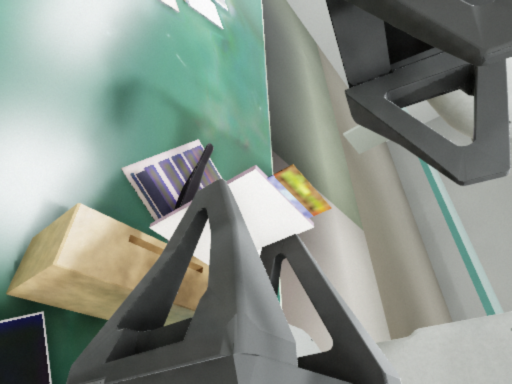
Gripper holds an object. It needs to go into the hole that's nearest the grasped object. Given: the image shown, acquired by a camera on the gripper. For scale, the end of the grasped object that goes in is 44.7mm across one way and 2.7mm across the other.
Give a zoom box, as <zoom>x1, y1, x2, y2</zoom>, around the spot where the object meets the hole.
<zoom>80, 94, 370, 384</zoom>
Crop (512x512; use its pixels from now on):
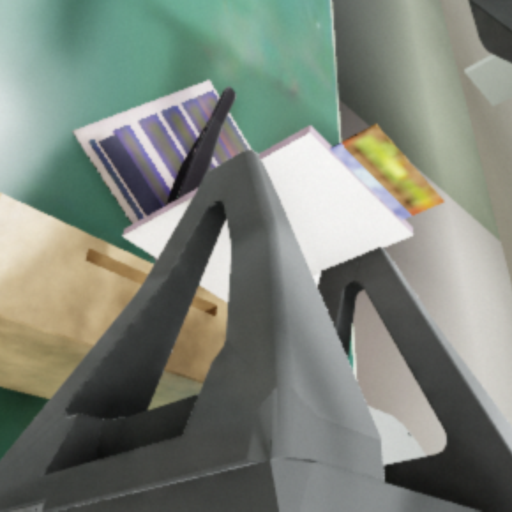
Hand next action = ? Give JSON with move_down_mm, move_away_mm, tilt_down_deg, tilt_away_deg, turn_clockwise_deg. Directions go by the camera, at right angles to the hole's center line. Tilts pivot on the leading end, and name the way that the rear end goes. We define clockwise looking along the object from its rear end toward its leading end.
{"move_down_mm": 0.4, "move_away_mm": -6.7, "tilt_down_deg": 0, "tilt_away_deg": -3, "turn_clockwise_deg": -6}
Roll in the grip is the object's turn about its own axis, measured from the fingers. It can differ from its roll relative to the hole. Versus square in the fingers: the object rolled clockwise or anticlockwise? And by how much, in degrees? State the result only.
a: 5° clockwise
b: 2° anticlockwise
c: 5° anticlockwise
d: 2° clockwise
a
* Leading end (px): (183, 271)
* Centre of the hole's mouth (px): (157, 284)
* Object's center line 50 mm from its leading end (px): (322, 207)
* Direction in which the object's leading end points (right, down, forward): [-0.80, 0.40, 0.45]
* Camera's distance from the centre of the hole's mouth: 17.2 cm
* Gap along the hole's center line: 4.8 mm
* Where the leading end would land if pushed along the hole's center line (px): (172, 276)
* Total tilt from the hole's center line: 3°
